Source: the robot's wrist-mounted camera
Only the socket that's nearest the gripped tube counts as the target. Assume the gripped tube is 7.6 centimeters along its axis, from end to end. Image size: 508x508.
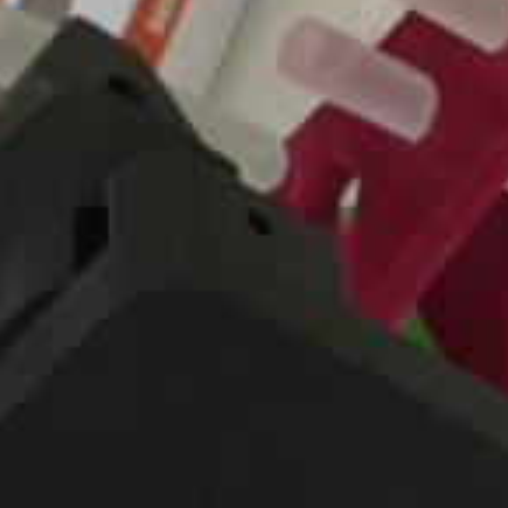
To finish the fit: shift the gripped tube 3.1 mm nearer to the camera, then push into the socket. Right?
Yes. It's already straight, so go ahead.

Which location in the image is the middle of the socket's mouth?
(329, 193)

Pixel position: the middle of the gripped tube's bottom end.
(278, 170)

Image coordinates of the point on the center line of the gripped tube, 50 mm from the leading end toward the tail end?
(45, 63)

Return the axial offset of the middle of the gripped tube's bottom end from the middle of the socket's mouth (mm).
10.0 mm

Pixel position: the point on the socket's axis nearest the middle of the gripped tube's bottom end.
(289, 175)

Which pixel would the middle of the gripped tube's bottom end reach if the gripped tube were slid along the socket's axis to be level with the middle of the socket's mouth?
(318, 188)

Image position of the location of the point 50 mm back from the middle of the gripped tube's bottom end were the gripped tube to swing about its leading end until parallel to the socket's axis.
(46, 68)
